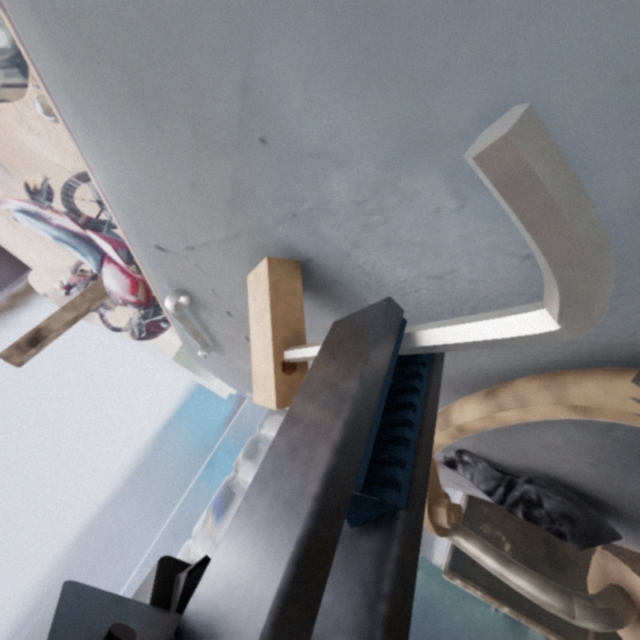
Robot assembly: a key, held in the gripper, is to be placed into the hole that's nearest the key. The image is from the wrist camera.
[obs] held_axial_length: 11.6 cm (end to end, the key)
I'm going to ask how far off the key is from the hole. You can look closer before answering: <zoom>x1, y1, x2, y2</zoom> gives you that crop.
<zoom>250, 340, 350, 440</zoom>
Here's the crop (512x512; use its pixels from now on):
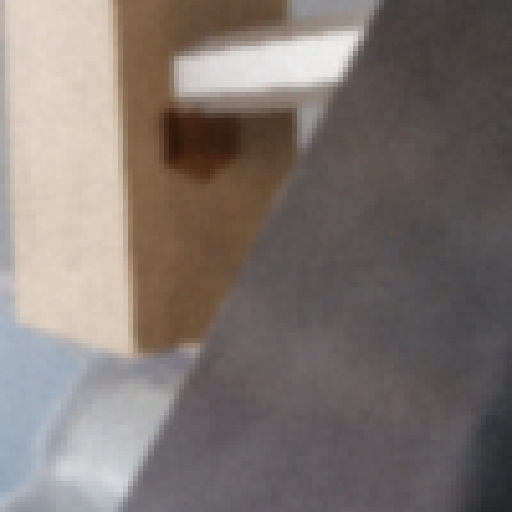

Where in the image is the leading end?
(205, 75)

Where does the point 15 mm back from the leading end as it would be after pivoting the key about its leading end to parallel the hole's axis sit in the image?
(277, 67)

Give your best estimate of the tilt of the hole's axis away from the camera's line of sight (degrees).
24.2

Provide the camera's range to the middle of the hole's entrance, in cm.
14.0 cm

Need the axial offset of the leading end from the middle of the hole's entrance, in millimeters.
3.3

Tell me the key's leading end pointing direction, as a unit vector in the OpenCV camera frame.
[-0.50, 0.17, 0.85]

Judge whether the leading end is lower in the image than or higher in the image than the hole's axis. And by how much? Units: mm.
5.6 mm higher

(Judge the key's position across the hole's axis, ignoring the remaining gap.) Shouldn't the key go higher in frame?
No

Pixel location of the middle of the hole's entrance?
(201, 134)

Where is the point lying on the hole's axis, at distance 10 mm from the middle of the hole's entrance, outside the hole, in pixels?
(246, 133)

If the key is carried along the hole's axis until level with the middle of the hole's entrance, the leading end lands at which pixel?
(191, 77)

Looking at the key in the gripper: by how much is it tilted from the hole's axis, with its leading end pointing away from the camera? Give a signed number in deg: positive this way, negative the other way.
0.2
